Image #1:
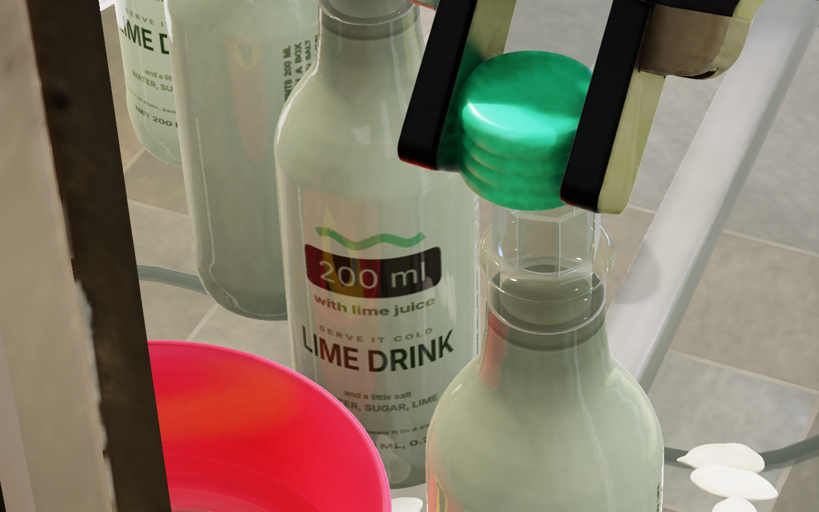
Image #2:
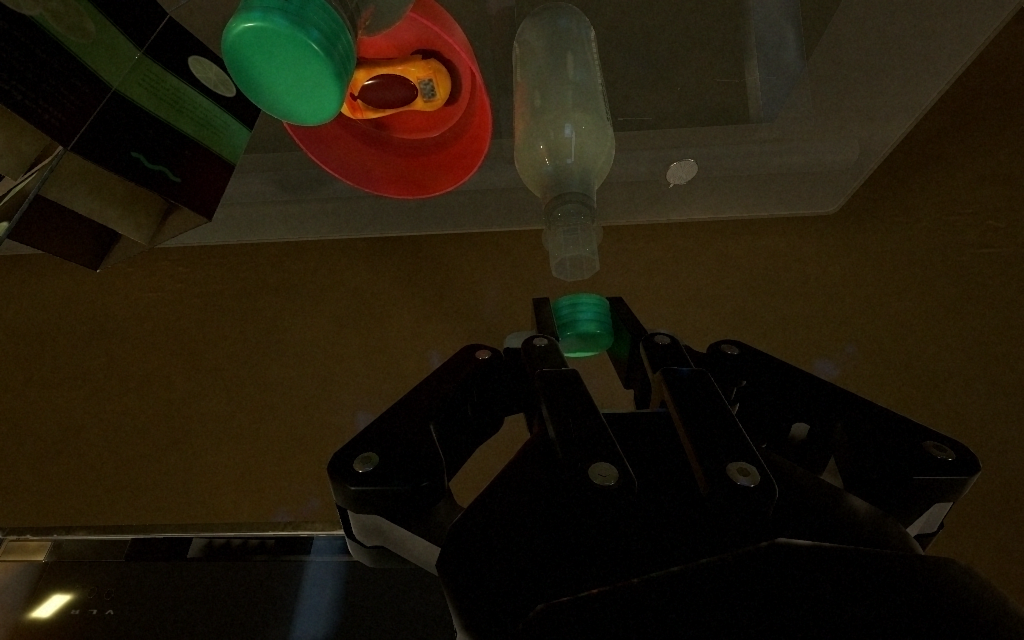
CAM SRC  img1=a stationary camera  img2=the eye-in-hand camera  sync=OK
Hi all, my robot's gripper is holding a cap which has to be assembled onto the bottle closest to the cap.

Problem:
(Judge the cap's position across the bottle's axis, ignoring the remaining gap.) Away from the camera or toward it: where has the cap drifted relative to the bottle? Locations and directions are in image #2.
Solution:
Away from it
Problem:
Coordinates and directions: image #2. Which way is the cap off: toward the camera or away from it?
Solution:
Away from the camera, 10.6 mm.
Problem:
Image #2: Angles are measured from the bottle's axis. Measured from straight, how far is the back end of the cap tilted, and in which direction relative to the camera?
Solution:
2°, away from the camera
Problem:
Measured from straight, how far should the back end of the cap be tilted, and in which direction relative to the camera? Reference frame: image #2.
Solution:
2°, toward the camera
